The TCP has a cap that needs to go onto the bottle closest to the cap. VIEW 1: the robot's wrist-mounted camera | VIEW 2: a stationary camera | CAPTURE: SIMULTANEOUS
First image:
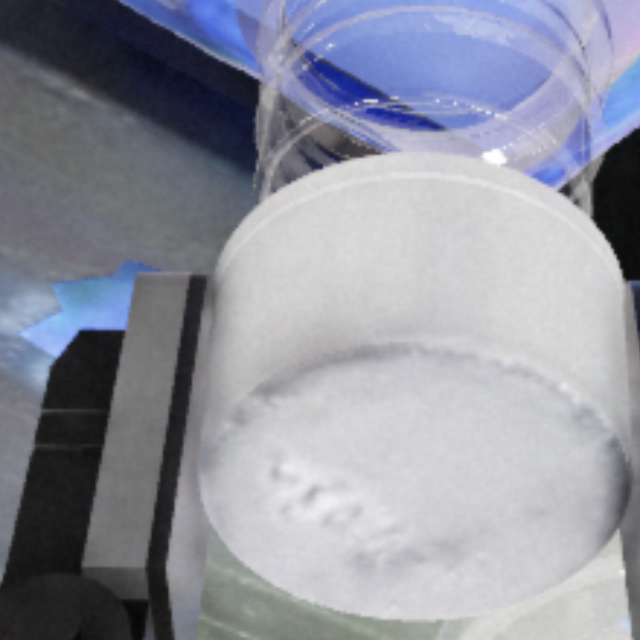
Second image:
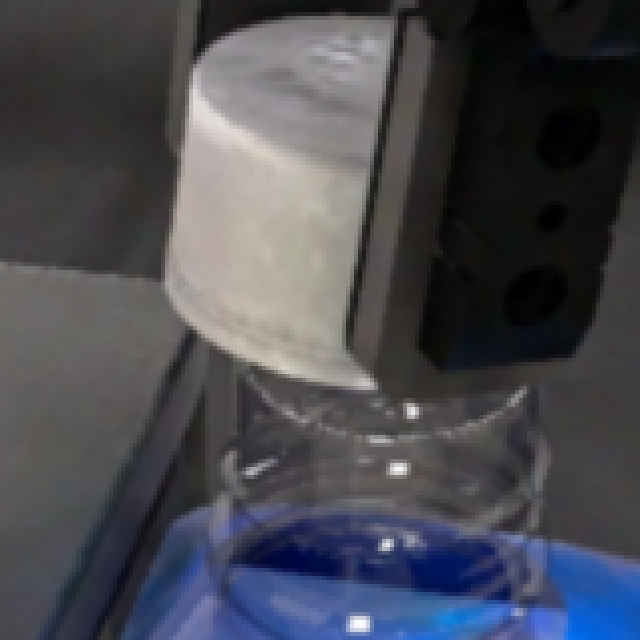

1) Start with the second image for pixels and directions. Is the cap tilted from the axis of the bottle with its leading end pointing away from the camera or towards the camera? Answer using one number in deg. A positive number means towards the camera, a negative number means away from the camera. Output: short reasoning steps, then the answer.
If it were straight, the cap would be seen about 60° from end-on
It's seen about 62° from end-on
Its tail end leans 62 - 60 = 2° away from the camera, so its leading end points towards the camera
So: 2

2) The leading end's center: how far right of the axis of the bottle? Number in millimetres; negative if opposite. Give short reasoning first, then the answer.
Leading end at [358, 291], bottle at [388, 355]
Gap along the axis ≈ 8.8 mm
Pushed straight on, it lands at [357, 363]
Its miss has a component of 31.2 px left
Scale that way ≈ 9.34 px/mm
Offset = 31.2 / 9.34 = 3.3 mm
So: -3.3

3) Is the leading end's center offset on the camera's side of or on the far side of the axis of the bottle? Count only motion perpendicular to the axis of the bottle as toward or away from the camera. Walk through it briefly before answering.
The second image: leading end at [358, 291], bottle at [388, 355]
The first image: leading end at [418, 311], bottle at [420, 218]
Let g be the gap along the axis, d the offset away from the second image's camera, and s the offset to the right in the second image
s ≈ -3.3 mm
In the second image it looks 6.6 mm out along the axis: 0.86 g + 0.52 d = 6.6
In the first image it looks 0.2 mm across the axis (right is positive): -0.9 d + 0.43 s = 0.2
Solving: g = 8.8 mm, d = -1.8 mm
So: Camera's side

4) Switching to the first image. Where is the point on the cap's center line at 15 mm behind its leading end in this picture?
[415, 425]

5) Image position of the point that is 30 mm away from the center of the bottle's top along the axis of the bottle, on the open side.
[407, 467]

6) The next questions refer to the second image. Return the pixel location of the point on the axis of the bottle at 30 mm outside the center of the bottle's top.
[394, 100]

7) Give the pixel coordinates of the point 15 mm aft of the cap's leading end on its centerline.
[375, 162]

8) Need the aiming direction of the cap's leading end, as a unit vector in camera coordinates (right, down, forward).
[-0.10, 0.86, 0.50]

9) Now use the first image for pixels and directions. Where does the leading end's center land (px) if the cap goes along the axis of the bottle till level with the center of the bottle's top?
[421, 243]
